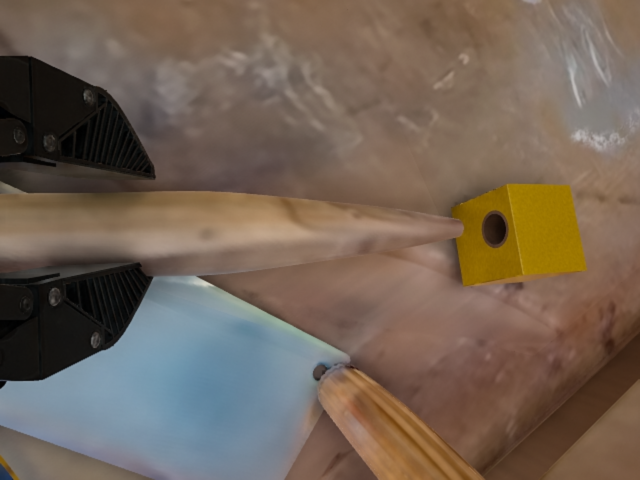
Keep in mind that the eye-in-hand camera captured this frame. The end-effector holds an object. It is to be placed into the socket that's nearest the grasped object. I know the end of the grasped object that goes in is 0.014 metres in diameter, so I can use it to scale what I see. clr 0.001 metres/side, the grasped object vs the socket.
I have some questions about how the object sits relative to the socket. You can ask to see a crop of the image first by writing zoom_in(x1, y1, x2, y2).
zoom_in(360, 130, 570, 340)
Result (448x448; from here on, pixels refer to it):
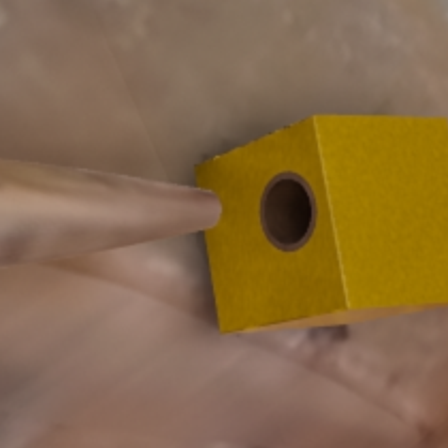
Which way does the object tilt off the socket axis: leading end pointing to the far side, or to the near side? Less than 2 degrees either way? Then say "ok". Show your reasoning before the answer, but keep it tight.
Leading end at (216, 209)
50 mm back along its center line: (19, 212)
If it were straight, that would be at (21, 213)
The difference has a component of 2.5 px to the far side
At about 2.34 px/mm, that's 2.5 / 2.34 = 1.1 mm
Its tail end leans asin(1.1 / 50) = 1° that way, so its leading end points to the near side
So: ok
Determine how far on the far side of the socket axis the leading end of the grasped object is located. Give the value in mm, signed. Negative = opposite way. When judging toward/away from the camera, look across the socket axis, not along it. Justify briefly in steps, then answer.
Leading end at (216, 209), socket at (287, 211)
Gap along the axis ≈ 27.2 mm
Pushed straight in, it lands at (309, 207)
Its miss has a component of 21.9 px to the near side
Scale that way ≈ 3.02 px/mm
Offset = 21.9 / 3.02 = 7.3 mm
So: -7.3
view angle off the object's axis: 52 degrees
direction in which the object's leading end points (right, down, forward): [0.93, -0.02, 0.38]
